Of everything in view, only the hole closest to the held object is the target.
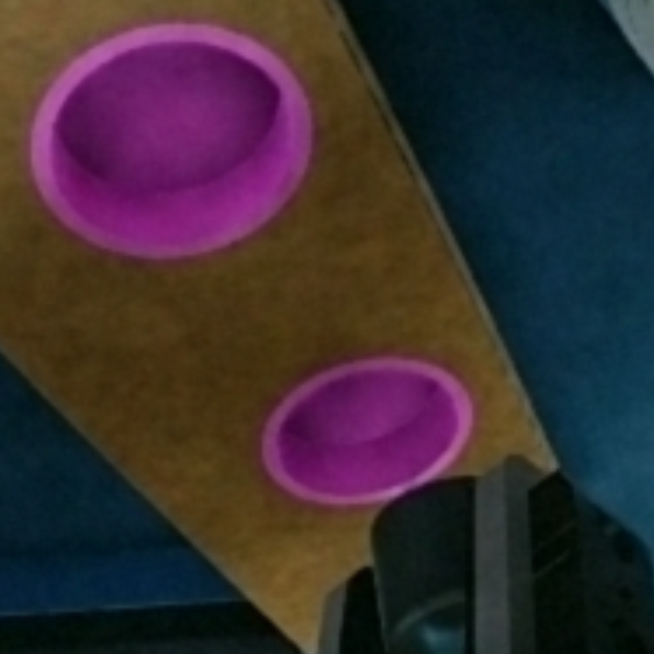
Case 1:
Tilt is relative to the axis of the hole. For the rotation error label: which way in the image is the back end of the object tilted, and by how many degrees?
Left, 5°
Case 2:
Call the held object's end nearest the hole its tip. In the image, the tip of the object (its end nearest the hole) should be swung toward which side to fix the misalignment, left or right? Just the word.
left
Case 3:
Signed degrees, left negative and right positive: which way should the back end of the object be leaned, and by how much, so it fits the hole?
+5°
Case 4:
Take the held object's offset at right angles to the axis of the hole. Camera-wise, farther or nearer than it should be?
Nearer
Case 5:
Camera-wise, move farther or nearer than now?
Farther
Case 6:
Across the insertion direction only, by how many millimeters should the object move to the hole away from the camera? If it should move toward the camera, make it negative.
+2 mm
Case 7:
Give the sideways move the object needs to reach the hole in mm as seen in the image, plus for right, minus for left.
-8 mm
